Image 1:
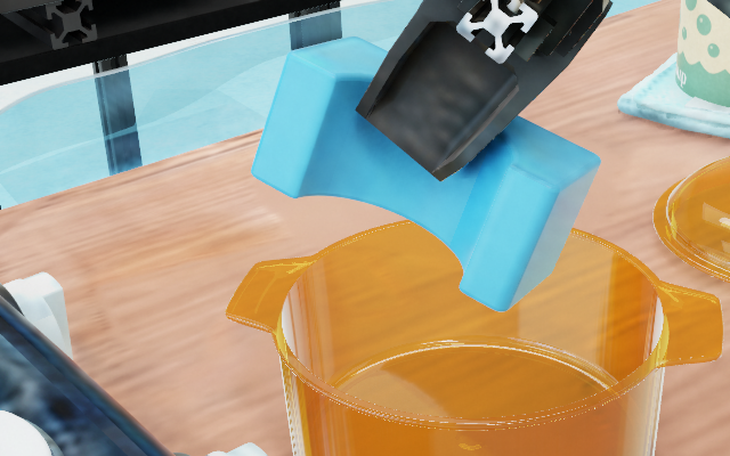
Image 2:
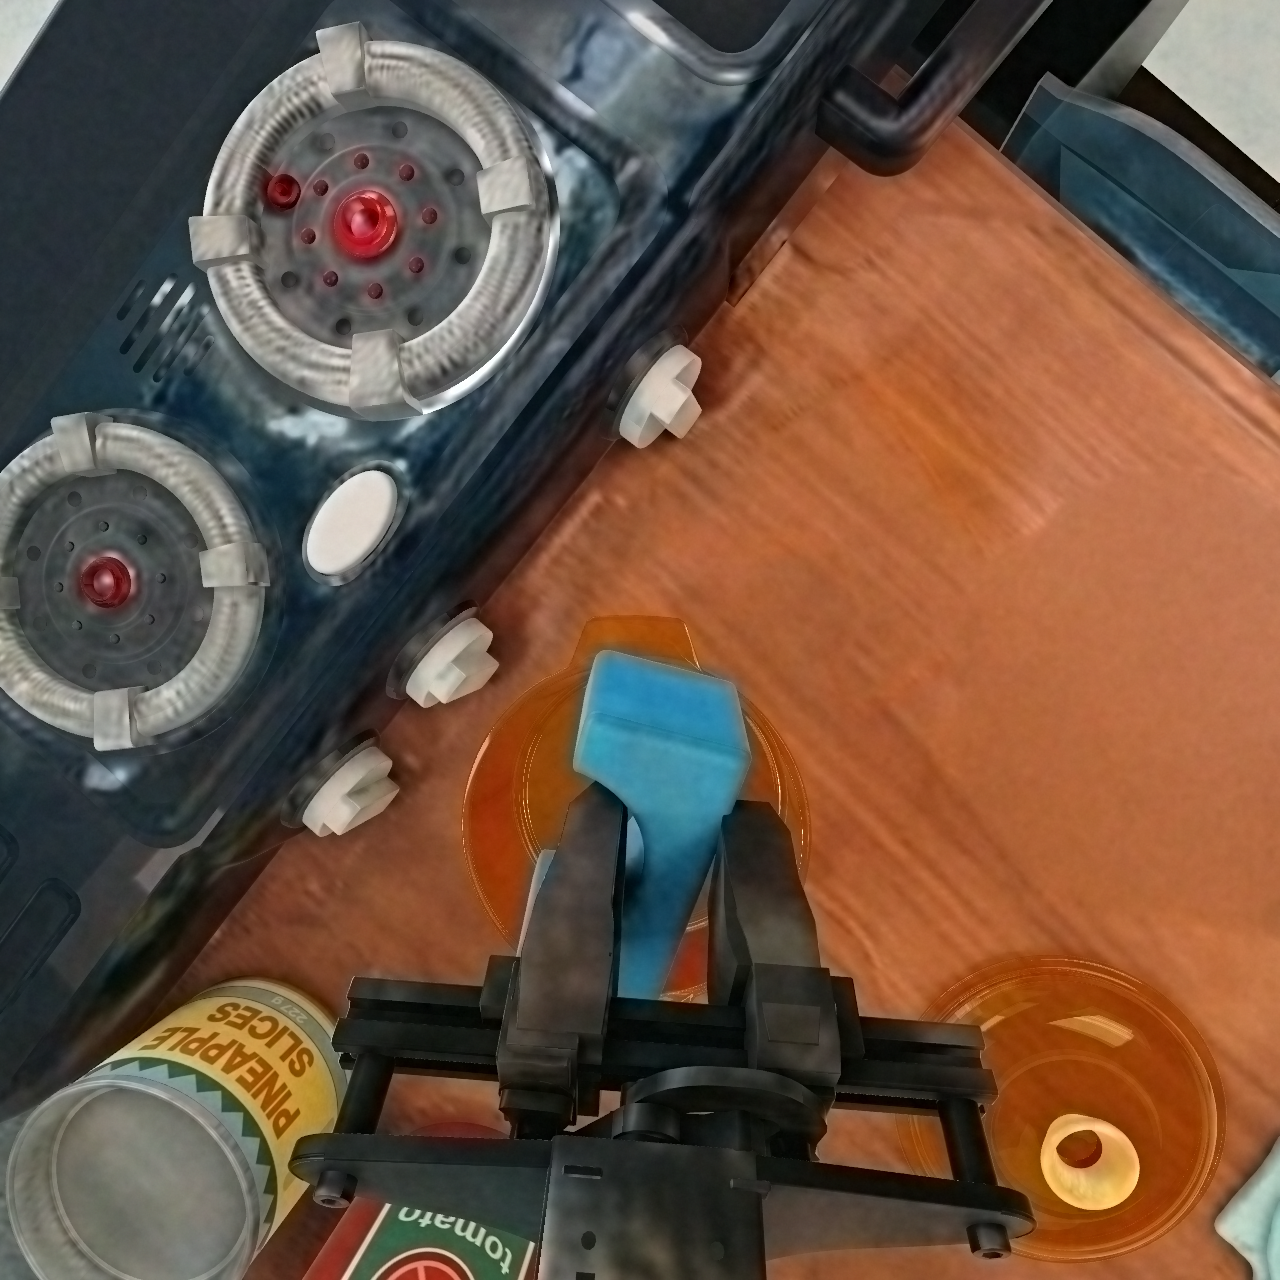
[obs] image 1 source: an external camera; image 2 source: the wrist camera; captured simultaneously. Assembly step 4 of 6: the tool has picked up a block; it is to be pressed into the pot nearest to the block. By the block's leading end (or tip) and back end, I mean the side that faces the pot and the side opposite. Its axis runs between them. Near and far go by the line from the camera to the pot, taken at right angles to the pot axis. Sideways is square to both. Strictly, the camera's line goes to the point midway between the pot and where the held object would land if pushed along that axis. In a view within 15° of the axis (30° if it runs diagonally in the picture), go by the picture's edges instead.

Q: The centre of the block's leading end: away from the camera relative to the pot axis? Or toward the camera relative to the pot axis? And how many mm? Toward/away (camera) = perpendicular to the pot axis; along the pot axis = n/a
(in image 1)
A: Away, 4.5 mm
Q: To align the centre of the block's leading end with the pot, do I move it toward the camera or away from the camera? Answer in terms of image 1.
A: Toward
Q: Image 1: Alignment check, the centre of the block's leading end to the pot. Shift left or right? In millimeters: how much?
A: Right, 14.7 mm
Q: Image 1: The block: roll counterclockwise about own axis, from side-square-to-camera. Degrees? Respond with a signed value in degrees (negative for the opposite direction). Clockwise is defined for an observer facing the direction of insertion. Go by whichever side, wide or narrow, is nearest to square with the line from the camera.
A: -19
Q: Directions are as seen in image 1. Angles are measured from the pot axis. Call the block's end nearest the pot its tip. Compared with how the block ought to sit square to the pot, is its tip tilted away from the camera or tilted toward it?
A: Toward it
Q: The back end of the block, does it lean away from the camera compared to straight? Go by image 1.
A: Yes
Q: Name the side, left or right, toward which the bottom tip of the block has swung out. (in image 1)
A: left
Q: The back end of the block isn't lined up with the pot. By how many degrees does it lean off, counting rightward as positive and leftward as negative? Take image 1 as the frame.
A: +21°
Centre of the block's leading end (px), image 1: (401, 224)
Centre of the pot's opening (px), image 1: (469, 303)
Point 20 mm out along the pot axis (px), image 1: (468, 224)
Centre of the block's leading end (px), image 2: (629, 788)
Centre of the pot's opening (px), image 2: (631, 832)
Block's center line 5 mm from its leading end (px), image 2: (628, 800)
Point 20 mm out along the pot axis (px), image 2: (619, 856)
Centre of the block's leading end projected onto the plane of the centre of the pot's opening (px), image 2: (639, 772)
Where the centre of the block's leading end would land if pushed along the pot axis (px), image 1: (404, 295)
